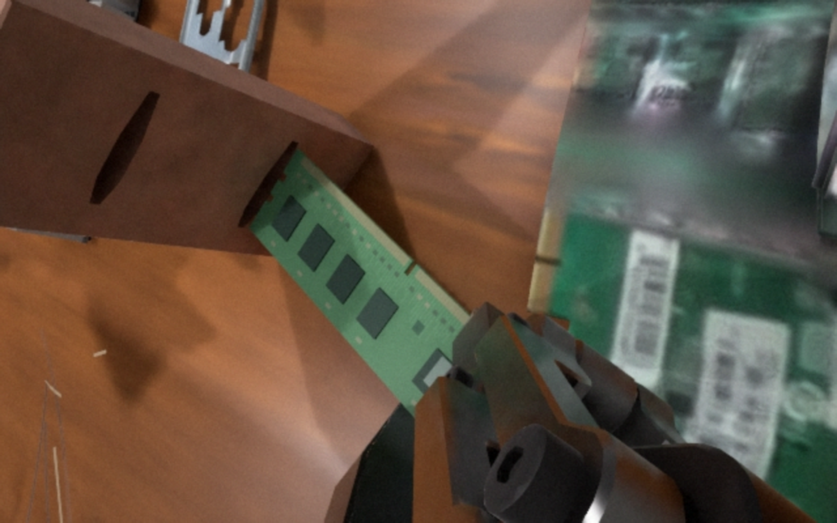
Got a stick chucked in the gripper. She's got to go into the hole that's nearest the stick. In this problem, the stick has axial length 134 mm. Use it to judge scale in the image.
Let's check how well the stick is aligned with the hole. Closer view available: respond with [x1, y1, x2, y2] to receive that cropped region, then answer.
[160, 50, 520, 410]
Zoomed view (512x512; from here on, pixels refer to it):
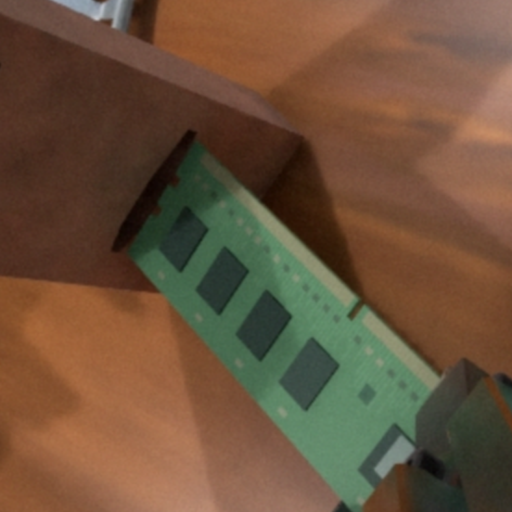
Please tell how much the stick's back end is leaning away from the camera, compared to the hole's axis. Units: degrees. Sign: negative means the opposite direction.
0
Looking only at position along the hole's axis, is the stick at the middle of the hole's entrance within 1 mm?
Yes
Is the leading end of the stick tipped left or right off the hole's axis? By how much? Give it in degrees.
1° left
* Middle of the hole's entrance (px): (153, 192)
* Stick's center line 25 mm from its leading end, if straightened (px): (224, 271)
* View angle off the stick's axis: 50°
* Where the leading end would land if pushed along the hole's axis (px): (159, 195)
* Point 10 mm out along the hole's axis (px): (177, 221)
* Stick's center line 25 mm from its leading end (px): (226, 268)
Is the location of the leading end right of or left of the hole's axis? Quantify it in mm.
0.7 mm right
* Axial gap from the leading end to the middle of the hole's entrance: 1.0 mm
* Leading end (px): (161, 198)
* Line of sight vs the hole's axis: 49°
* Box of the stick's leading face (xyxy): [125, 140, 199, 252]
